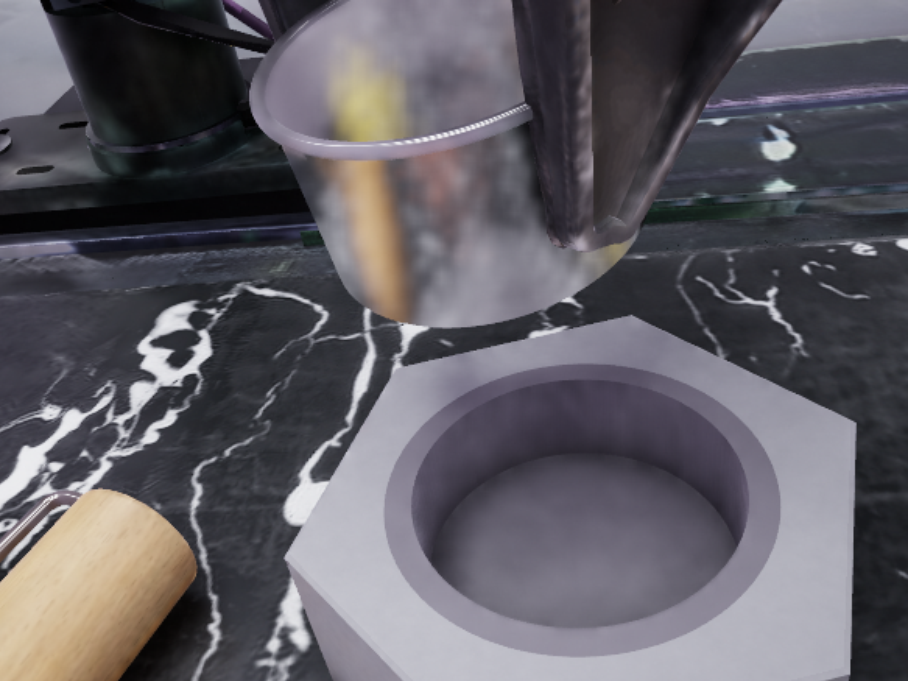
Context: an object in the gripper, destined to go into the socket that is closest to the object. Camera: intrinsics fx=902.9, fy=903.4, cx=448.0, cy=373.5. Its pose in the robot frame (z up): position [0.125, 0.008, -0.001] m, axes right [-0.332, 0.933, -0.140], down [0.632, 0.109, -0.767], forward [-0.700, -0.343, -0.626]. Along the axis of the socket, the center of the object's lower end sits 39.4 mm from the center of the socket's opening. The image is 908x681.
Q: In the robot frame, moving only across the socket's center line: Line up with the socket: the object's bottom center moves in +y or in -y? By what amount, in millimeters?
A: +y, 20 mm
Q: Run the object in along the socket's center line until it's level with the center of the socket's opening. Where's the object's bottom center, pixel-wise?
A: (508, 383)
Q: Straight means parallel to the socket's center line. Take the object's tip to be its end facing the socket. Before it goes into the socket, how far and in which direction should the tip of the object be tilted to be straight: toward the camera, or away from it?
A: 6° toward the camera
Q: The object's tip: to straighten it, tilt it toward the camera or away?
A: Toward, by 6°.
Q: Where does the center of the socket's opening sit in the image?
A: (574, 486)
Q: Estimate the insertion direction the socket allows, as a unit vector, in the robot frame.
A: [0.00, 0.00, -1.00]
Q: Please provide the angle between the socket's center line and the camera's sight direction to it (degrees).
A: 43°
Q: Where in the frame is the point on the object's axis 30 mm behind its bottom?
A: (444, 61)
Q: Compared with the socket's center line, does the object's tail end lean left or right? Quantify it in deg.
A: left, 6°
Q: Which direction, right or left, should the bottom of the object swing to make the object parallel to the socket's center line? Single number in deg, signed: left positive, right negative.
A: 6
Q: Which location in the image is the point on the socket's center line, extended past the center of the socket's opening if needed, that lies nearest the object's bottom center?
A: (561, 307)
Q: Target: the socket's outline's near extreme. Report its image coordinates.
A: (594, 627)
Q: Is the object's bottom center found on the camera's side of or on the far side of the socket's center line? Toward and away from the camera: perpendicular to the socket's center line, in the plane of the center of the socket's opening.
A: far side
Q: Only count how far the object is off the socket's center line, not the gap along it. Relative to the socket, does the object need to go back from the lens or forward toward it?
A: Forward toward the lens, 30 mm.
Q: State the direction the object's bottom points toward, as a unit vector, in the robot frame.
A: [-0.14, 0.07, -0.99]
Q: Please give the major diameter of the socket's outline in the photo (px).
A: 337 px
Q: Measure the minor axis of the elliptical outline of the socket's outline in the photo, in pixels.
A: 248 px
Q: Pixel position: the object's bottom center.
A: (487, 215)
